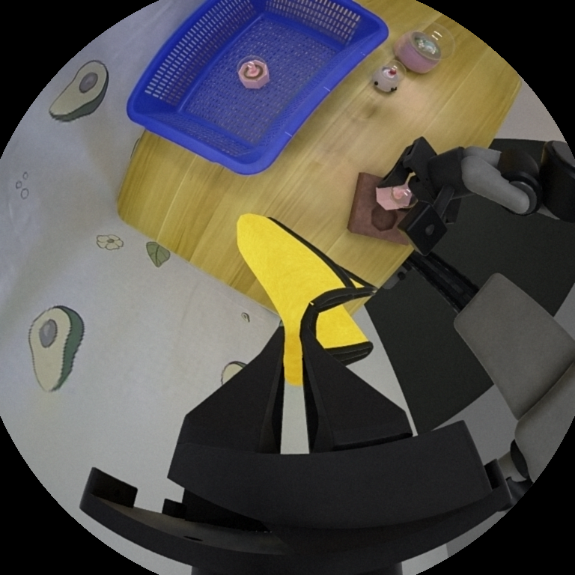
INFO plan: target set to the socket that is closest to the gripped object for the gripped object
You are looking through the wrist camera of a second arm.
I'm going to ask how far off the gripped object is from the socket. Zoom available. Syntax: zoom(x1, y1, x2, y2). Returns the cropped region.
zoom(290, 110, 430, 250)
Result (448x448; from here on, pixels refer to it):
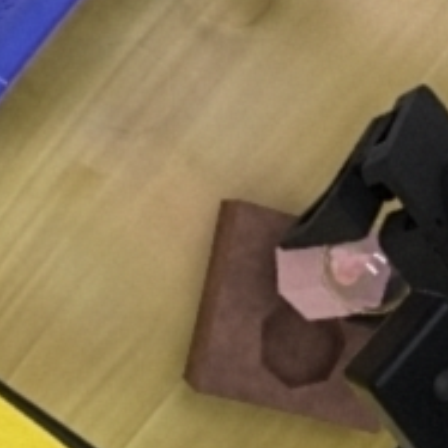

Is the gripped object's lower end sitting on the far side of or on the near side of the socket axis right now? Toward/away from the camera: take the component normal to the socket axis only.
Near side

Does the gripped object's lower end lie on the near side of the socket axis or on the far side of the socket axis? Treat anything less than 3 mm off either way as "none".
Near side

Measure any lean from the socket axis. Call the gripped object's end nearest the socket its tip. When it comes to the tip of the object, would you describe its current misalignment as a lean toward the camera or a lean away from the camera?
Toward

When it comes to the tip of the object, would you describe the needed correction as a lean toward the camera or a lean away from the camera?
Away
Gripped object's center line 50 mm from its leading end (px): (375, 267)
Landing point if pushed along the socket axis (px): (301, 269)
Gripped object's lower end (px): (314, 272)
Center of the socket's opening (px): (302, 342)
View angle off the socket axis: 26 deg

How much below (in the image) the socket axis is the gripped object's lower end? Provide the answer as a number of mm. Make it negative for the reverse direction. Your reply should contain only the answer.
-36.9

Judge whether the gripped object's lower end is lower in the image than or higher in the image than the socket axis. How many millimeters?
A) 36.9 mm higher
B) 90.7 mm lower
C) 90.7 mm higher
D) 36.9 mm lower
A
